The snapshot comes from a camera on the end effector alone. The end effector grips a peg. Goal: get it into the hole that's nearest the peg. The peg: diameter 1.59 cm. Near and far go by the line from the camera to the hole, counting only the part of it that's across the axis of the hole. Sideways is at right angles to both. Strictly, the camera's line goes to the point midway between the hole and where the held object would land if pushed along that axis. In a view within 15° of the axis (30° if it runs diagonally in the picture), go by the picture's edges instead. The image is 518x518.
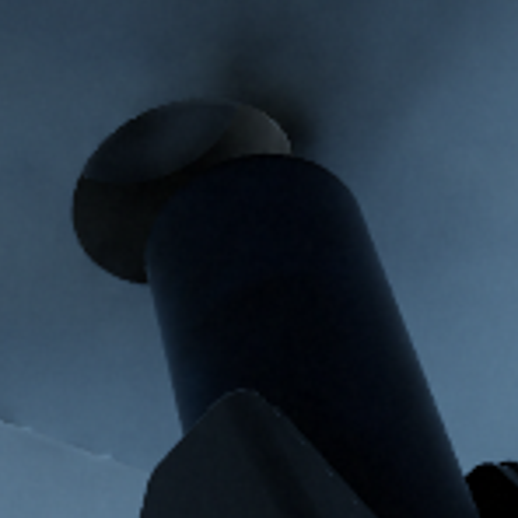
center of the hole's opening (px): x=185, y=195
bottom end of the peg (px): x=254, y=245
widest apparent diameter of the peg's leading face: 223 px
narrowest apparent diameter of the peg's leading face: 182 px
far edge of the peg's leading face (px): x=290, y=327
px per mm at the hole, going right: 13.4
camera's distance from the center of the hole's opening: 16.1 cm
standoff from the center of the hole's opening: 0.8 cm
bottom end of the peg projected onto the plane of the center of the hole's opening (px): x=222, y=179

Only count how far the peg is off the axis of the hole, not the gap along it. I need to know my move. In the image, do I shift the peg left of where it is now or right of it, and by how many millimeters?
Left of it, 3 mm

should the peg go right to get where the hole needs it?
no

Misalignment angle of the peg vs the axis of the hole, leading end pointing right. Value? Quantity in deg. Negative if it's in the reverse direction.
5

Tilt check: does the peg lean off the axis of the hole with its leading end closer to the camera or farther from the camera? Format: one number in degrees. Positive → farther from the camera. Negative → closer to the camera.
8

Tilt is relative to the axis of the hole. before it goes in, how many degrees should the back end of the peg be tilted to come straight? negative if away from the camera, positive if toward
-8°
